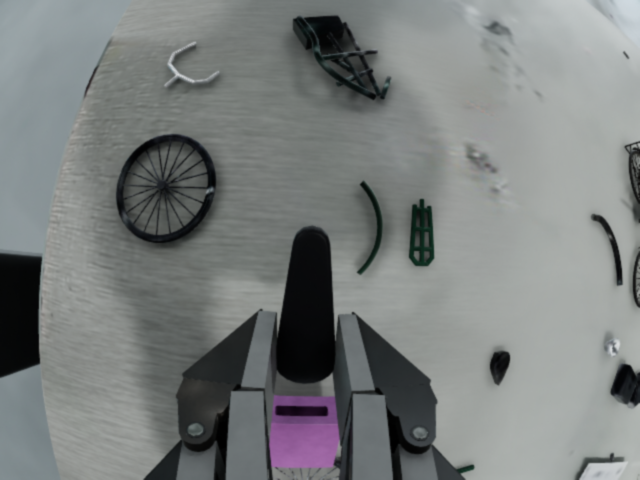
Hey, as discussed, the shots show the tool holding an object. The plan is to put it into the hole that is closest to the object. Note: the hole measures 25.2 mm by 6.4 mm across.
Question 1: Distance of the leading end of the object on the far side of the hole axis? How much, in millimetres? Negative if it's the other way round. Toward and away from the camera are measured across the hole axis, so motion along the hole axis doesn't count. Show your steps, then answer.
Leading end at [304, 381], hole at [301, 411]
Gap along the axis ≈ 29.2 mm
Pushed straight in, it lands at [301, 423]
Its miss has a component of 12.7 px toward the camera
Scale that way ≈ 1.6 px/mm
Offset = 12.7 / 1.6 = 7.9 mm
=> -7.9
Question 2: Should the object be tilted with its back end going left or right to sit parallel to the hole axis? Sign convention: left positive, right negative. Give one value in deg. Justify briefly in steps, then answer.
Leading end at [304, 381]
50 mm back along its center line: [308, 272]
If it were straight, that would be at [313, 267]
The difference has a component of 3.9 px left
At about 3.21 px/mm, that's 3.9 / 3.21 = 1.2 mm
Its back end leans asin(1.2 / 50) = 1° that way, so its leading end points right
=> -1
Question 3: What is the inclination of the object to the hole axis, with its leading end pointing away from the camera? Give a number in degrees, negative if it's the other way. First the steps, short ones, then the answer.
Leading end at [304, 381]
50 mm back along its center line: [308, 272]
If it were straight, that would be at [313, 267]
The difference has a component of 4.7 px toward the camera
At about 1.32 px/mm, that's 4.7 / 1.32 = 3.6 mm
Its back end leans asin(3.6 / 50) = 4° that way, so its leading end points away from the camera
=> +4
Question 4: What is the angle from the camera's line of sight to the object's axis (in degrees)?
41
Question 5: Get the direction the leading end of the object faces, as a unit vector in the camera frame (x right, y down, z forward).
[-0.06, 0.92, 0.39]
